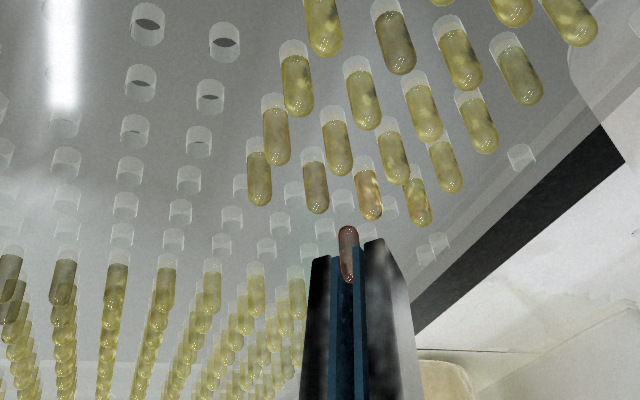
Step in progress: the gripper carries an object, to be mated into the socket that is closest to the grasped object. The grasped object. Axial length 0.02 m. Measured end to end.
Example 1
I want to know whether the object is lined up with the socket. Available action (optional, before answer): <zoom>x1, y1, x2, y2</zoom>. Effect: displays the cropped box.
<zoom>260, 160, 390, 290</zoom>
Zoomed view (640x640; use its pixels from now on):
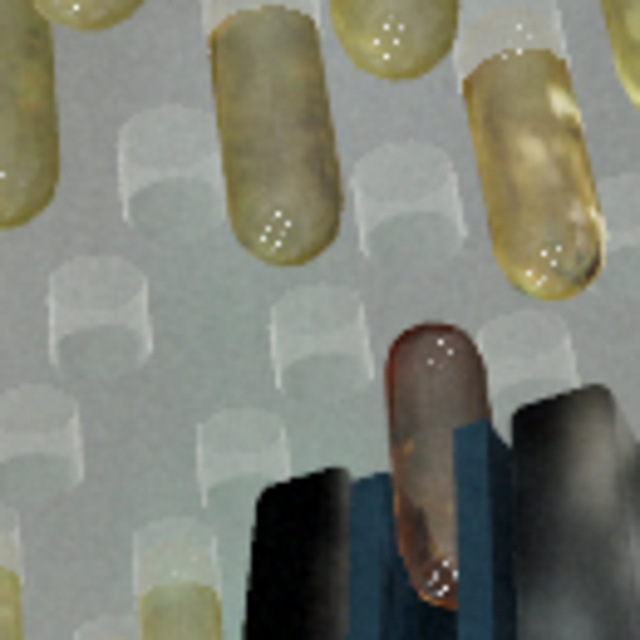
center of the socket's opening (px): [414, 242]
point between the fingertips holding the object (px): [490, 550]
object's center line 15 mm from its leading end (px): [451, 532]
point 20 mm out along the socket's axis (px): [461, 525]
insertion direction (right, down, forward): [-0.11, -0.79, 0.60]
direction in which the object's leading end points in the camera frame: [-0.04, -0.71, 0.70]
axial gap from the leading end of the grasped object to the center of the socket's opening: 5.8 mm
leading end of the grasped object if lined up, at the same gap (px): [427, 319]
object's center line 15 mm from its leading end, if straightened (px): [466, 550]
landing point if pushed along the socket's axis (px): [417, 256]

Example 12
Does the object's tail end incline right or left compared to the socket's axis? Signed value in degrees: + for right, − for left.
-3

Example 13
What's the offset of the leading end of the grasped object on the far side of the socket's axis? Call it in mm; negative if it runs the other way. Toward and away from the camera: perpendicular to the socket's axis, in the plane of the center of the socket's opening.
1.5

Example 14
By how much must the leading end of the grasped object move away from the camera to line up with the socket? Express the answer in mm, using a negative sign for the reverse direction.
-1.5

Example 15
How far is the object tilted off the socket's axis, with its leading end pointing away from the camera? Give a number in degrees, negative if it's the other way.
8
